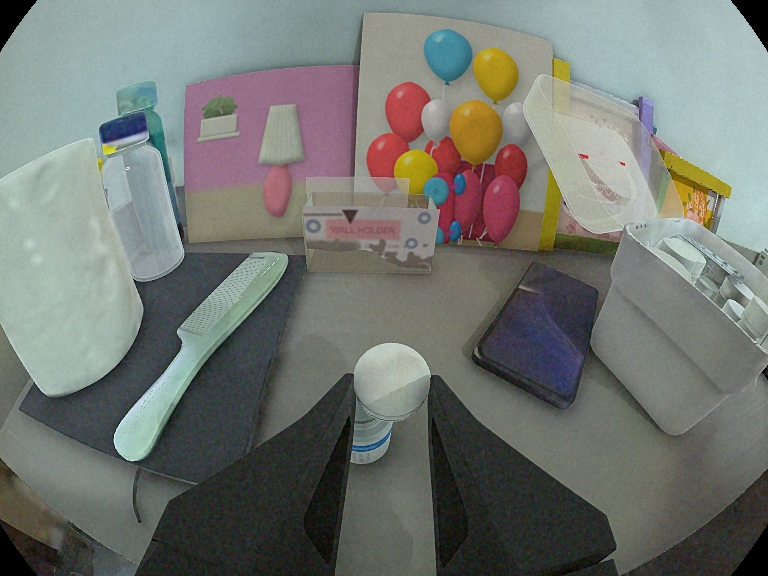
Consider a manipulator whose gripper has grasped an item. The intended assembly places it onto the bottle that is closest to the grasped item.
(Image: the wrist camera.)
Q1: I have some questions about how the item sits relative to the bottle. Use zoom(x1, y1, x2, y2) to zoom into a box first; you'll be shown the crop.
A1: zoom(300, 310, 490, 500)
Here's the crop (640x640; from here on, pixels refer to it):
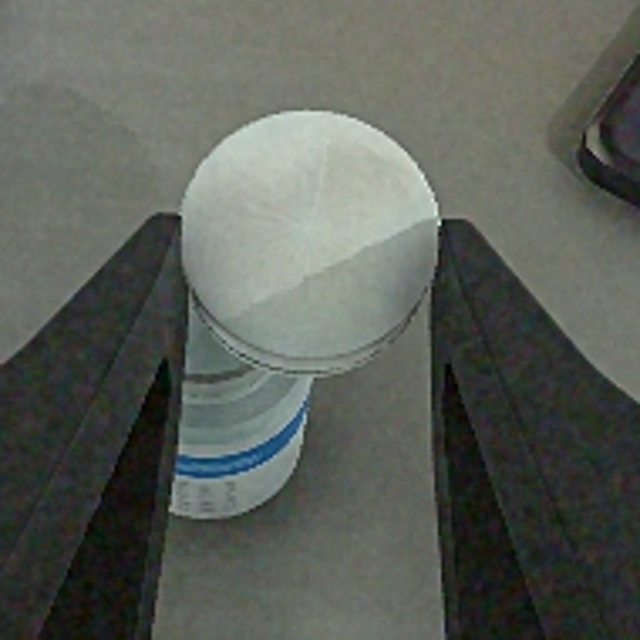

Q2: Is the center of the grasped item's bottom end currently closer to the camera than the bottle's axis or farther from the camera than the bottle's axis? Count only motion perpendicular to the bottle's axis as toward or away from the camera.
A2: Closer

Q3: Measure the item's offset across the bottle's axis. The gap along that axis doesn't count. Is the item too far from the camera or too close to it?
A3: Too close to the camera, by 1.5 mm.

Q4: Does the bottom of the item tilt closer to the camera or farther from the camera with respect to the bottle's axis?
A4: Farther

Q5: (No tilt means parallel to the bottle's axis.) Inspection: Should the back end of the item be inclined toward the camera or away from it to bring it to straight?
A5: The back end should be inclined 21° away from the camera.

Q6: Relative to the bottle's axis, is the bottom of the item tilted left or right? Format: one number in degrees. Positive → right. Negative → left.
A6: 2
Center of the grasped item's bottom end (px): [306, 256]
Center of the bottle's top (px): [203, 308]
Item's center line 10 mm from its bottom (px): [309, 234]
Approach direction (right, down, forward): [-0.04, 0.79, 0.61]
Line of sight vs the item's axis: 13°
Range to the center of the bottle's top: 13.2 cm
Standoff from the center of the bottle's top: 14.8 mm
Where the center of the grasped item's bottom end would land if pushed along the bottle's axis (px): [298, 323]
